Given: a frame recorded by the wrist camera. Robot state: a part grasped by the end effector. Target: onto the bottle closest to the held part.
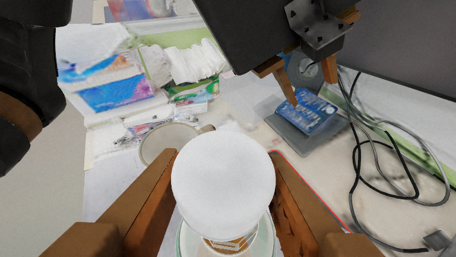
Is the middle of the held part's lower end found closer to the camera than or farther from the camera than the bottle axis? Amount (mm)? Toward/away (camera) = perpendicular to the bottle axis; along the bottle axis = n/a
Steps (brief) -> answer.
Leading end at (222, 189), bottle at (229, 211)
Gap along the axis ≈ 15.6 mm
Pushed straight on, it lands at (221, 205)
Its miss has a component of 6.1 px farther from the camera
Scale that way ≈ 2.57 px/mm
Offset = 6.1 / 2.57 = 2.4 mm
Answer: 2.4 mm farther
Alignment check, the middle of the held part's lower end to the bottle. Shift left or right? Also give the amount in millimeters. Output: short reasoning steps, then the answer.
Leading end at (222, 189), bottle at (229, 211)
Gap along the axis ≈ 15.6 mm
Pushed straight on, it lands at (221, 205)
Its miss has a component of 7.9 px left
Scale that way ≈ 2.42 px/mm
Offset = 7.9 / 2.42 = 3.3 mm
Answer: 3.3 mm right
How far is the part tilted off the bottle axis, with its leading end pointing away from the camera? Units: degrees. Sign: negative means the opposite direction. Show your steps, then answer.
If it were straight, the part would be seen about 23° from end-on
It's seen about 21° from end-on
Its rear end leans 23 - 21 = 2° closer to the camera, so its leading end points farther from the camera
Answer: 2
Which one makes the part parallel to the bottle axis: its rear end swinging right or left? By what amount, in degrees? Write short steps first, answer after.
Leading end at (222, 189)
10 mm back along its center line: (223, 177)
If it were straight, that would be at (222, 176)
The difference has a component of 1.1 px right
At about 3.28 px/mm, that's 1.1 / 3.28 = 0.3 mm
Its rear end leans asin(0.3 / 10) = 2° that way, so its leading end points left
Answer: 2° left
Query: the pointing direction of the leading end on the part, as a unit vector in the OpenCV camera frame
[-0.07, 0.65, 0.75]
